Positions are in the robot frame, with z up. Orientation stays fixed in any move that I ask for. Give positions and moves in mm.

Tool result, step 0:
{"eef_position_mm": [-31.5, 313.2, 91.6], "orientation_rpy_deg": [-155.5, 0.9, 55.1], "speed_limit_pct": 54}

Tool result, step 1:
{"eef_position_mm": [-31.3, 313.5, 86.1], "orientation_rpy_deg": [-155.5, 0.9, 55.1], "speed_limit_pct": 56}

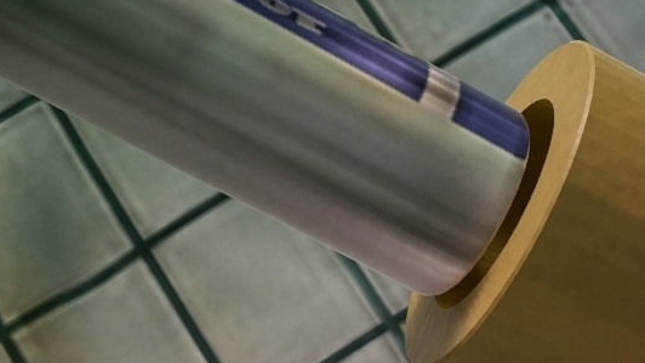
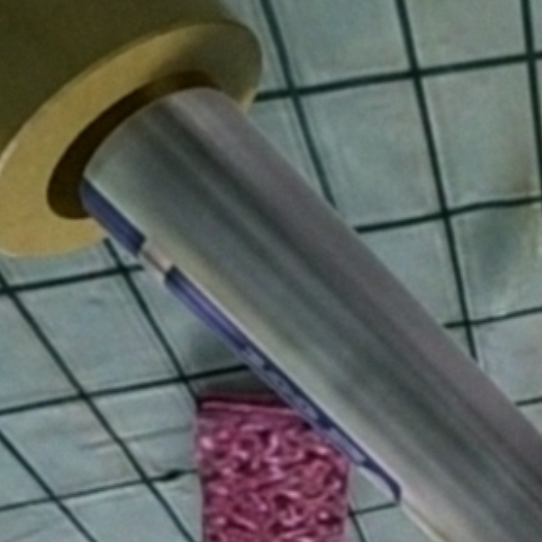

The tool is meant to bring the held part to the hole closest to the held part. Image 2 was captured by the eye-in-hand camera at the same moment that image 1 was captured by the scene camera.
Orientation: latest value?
[-155.5, 0.9, 55.1]
